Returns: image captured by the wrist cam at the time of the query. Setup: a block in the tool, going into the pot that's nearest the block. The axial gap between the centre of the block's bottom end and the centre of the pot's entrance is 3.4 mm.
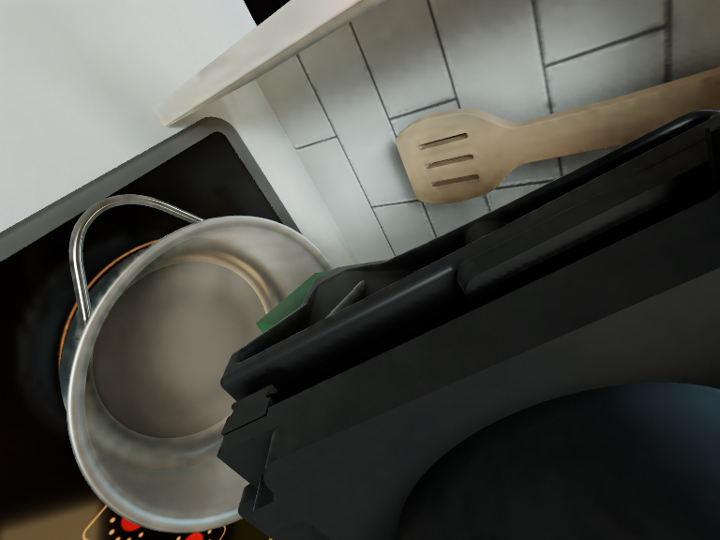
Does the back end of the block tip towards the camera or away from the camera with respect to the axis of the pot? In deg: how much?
towards, 7°
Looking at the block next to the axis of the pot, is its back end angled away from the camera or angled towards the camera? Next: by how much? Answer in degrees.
towards, 7°
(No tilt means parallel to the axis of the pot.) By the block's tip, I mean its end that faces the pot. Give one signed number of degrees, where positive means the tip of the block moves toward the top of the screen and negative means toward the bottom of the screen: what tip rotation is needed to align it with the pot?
2
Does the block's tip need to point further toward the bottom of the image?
No
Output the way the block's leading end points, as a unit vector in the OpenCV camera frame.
[-0.69, 0.08, 0.72]
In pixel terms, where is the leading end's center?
[302, 319]
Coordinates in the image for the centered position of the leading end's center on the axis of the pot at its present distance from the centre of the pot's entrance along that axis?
[259, 365]
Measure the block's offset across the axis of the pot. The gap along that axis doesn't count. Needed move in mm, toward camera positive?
16.7 mm
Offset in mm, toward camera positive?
-16.7 mm
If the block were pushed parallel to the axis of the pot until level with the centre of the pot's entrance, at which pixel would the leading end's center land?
[297, 319]
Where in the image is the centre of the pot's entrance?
[255, 364]
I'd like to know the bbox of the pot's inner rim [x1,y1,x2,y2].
[83, 223, 348, 523]
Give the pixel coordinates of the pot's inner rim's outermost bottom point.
[215, 521]
